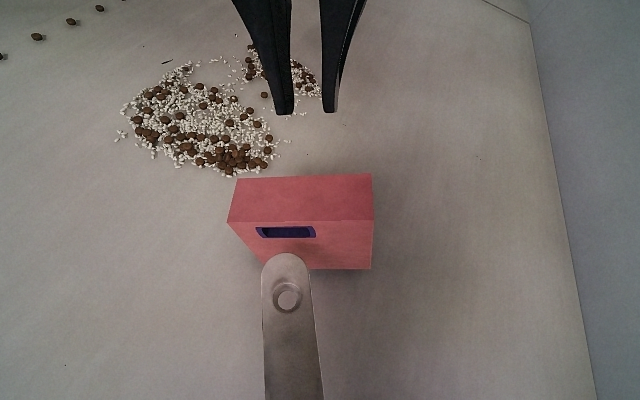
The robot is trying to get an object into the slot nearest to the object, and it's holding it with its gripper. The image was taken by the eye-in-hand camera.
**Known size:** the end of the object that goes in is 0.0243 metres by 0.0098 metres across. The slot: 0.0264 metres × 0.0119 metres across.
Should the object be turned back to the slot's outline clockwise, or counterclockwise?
counterclockwise

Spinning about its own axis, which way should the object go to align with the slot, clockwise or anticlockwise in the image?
It should go anticlockwise.

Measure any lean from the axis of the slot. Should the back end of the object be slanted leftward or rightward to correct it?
It should be slanted leftward.

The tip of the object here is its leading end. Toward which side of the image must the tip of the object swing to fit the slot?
Right

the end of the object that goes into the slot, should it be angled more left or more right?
right
